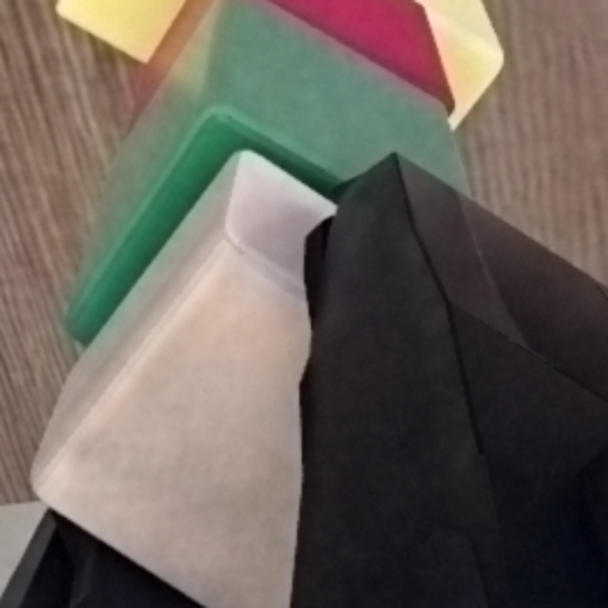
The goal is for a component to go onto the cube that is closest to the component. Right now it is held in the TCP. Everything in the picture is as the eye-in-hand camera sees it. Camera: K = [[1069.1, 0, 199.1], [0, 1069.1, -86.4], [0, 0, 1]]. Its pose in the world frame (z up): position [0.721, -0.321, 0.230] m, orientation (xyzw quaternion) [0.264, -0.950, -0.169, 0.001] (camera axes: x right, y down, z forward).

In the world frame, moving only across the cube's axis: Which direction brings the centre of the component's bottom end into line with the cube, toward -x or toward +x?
+x

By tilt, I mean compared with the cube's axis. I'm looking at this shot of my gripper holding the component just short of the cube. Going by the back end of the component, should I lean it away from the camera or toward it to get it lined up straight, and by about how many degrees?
Away from the camera, 4°

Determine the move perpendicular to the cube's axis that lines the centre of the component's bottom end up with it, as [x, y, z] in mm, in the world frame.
[3.3, -1.1, 0.0]

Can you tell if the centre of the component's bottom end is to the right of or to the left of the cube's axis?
Right

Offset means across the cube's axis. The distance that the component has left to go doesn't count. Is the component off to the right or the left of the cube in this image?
The right

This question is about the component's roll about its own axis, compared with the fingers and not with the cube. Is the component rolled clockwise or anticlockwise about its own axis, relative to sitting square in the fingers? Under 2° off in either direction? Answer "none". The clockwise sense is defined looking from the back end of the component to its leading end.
none

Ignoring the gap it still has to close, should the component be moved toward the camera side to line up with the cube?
Yes

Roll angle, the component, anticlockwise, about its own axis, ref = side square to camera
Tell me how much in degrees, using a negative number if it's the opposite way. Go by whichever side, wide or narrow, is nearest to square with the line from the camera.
-29

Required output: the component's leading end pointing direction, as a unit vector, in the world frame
[-0.09, 0.02, -1.00]

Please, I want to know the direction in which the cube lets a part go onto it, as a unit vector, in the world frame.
[0.00, 0.00, -1.00]

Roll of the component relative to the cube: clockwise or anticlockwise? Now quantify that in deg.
Clockwise, 2°

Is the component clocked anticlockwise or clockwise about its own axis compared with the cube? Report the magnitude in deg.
Clockwise, 2°

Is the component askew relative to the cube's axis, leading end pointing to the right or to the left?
Right
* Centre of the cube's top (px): (270, 302)
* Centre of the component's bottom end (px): (295, 351)
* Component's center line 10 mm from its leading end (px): (287, 433)
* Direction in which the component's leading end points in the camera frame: [0.15, -0.26, 0.95]
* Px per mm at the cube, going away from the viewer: 9.2
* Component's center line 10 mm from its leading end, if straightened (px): (294, 440)
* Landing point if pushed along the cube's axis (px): (295, 328)
